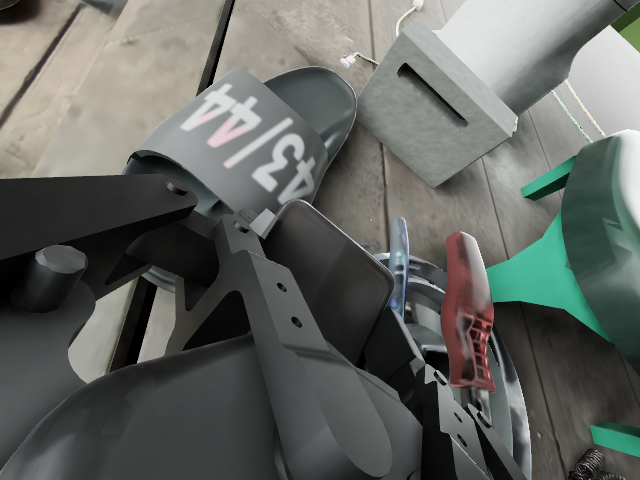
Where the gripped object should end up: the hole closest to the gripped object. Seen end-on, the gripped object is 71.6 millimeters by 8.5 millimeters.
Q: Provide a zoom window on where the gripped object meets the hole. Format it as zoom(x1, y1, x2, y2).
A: zoom(250, 20, 610, 380)
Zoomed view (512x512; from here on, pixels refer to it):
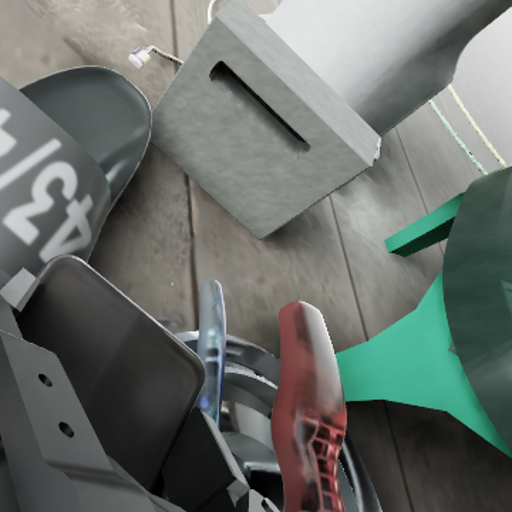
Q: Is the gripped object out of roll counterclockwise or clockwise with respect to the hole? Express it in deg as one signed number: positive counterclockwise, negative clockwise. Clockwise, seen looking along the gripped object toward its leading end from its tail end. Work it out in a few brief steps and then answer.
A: Across its leading end, its midline runs from [69, 252] to [201, 361]
Matched to the hole, that would run from [68, 255] to [204, 360]
So it's rolled about 4° clockwise
Answer: -4
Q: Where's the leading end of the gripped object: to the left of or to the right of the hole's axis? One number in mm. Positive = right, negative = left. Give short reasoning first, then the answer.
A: Leading end at [138, 309], hole at [259, 112]
Gap along the axis ≈ 168.8 mm
Pushed straight in, it lands at [264, 113]
Its miss has a component of 5.1 px right
Scale that way ≈ 1.73 px/mm
Offset = 5.1 / 1.73 = 2.9 mm
Answer: 2.9
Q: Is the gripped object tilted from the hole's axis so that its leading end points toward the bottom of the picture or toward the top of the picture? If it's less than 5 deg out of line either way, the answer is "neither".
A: up
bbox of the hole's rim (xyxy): [211, 60, 307, 158]
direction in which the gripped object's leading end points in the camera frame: [0.52, -0.77, 0.37]
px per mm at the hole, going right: 1.7
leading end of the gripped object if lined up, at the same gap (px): [131, 306]
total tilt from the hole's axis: 10 deg
